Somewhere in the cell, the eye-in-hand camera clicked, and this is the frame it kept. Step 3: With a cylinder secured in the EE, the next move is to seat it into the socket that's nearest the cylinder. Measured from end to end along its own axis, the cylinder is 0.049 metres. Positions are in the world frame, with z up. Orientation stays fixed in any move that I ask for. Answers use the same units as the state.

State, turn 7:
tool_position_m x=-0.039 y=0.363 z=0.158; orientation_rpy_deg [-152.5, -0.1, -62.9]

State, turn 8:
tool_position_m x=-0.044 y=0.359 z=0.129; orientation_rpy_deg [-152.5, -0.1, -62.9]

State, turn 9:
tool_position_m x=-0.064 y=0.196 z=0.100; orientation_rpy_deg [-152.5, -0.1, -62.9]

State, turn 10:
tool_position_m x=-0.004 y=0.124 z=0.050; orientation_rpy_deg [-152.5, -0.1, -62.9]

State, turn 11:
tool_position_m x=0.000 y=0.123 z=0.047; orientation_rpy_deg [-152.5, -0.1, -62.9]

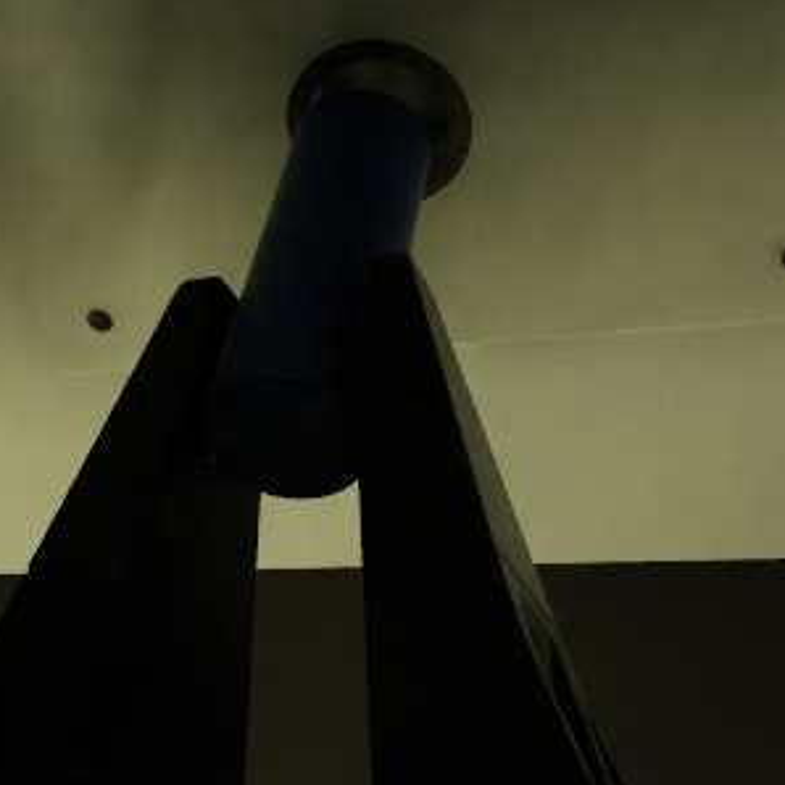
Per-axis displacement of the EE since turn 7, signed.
x=0.039 y=-0.240 z=-0.111
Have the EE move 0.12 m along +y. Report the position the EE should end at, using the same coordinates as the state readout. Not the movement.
x=0.000 y=0.243 z=0.047
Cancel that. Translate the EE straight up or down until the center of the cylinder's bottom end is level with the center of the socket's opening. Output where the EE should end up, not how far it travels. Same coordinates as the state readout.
x=0.000 y=0.123 z=0.045
